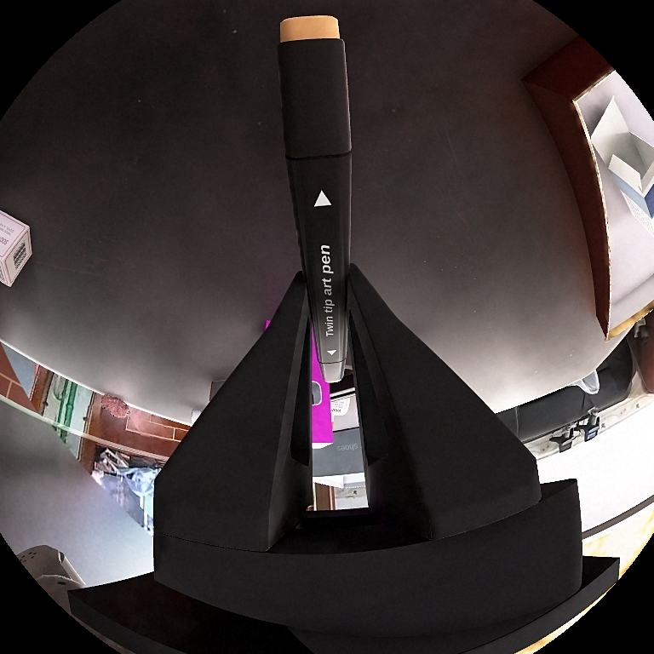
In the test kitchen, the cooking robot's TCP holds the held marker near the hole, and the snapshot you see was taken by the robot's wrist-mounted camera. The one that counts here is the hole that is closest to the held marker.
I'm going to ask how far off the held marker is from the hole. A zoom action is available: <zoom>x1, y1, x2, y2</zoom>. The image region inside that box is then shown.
<zoom>290, 310, 410, 430</zoom>
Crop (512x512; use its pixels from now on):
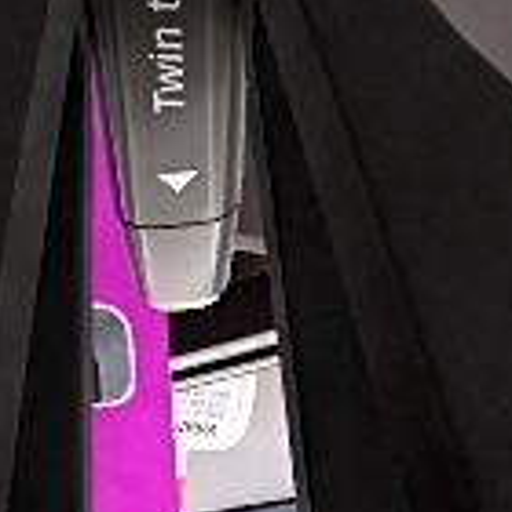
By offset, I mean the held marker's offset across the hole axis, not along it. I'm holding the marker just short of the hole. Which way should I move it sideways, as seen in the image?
Left.
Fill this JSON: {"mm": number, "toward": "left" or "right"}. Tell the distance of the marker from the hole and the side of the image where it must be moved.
{"mm": 4.5, "toward": "left"}
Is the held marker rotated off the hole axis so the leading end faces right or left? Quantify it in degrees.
21° right
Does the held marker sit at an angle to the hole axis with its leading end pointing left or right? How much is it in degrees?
21° right
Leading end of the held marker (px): [180, 275]
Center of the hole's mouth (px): [80, 353]
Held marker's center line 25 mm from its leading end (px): [175, 189]
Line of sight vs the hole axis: 25°
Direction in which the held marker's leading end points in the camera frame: [0.04, 0.55, 0.83]
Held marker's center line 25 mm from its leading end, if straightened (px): [254, 192]
